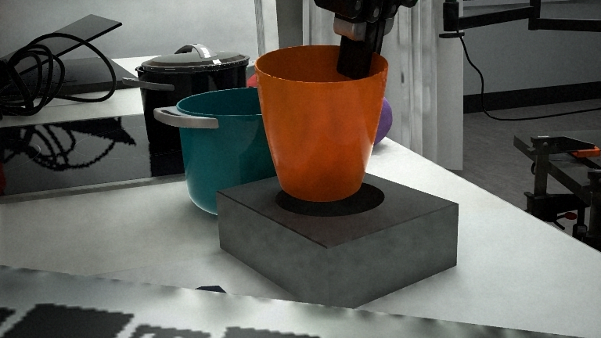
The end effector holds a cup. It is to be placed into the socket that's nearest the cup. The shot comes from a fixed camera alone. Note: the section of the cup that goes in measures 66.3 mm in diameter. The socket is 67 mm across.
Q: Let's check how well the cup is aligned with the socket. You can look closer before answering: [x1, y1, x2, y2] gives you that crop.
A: [170, 60, 400, 290]
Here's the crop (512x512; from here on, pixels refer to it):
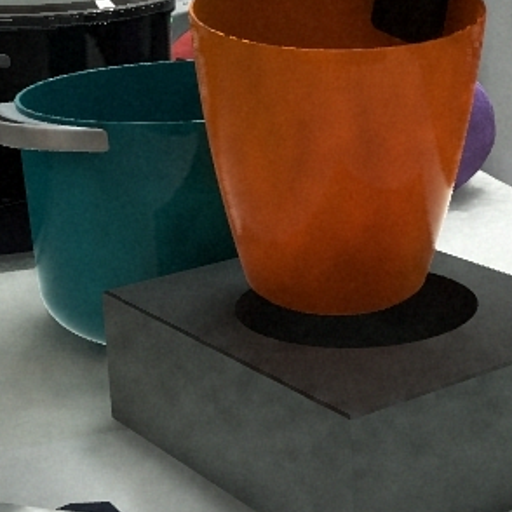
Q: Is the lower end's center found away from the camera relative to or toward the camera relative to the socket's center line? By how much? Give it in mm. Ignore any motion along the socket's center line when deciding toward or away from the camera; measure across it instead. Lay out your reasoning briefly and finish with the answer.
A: Lower end at (335,273), socket at (355,303)
Gap along the axis ≈ 4.5 mm
Pushed straight in, it lands at (336,288)
Its miss has a component of 15.5 px away from the camera
Scale that way ≈ 1.19 px/mm
Offset = 15.5 / 1.19 = 13.0 mm
So: Away, 13.0 mm
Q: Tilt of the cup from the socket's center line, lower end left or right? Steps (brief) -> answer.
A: Lower end at (335,273)
50 mm back along its center line: (335,108)
If it were straight, that would be at (330,100)
The difference has a component of 5.6 px right
At about 3.69 px/mm, that's 5.6 / 3.69 = 1.5 mm
Its top leans asin(1.5 / 50) = 2° that way, so its lower end points left
So: Left
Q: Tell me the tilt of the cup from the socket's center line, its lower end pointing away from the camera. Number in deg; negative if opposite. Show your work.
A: If it were straight, the cup would be seen about 71° from end-on
It's seen about 63° from end-on
Its top leans 71 - 63 = 8° toward the camera, so its lower end points away from the camera
So: 8
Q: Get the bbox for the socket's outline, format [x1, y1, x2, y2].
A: [234, 265, 478, 348]
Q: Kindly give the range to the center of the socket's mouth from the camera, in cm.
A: 39.1 cm
